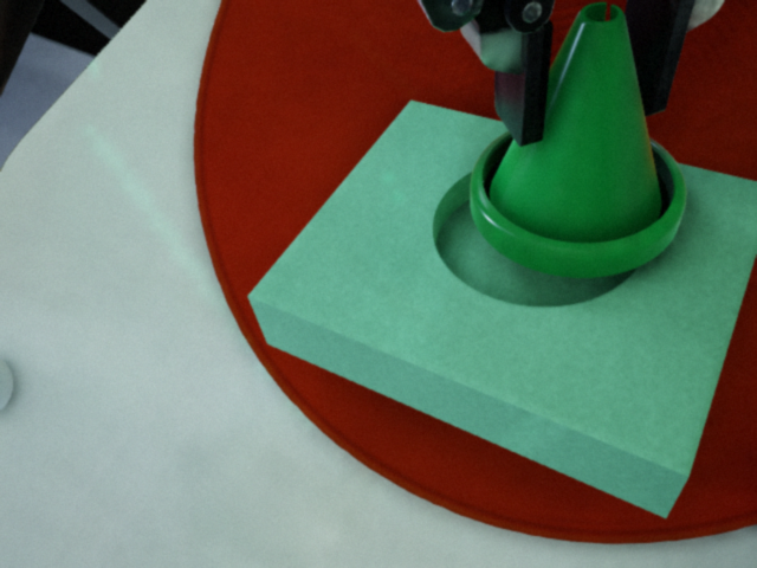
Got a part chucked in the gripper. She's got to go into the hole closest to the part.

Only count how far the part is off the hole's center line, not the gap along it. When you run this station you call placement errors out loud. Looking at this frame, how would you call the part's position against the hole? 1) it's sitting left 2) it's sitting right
2
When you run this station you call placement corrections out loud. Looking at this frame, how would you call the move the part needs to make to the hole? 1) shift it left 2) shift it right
1
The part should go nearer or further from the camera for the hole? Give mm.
Nearer, 8.0 mm.
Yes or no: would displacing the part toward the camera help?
Yes
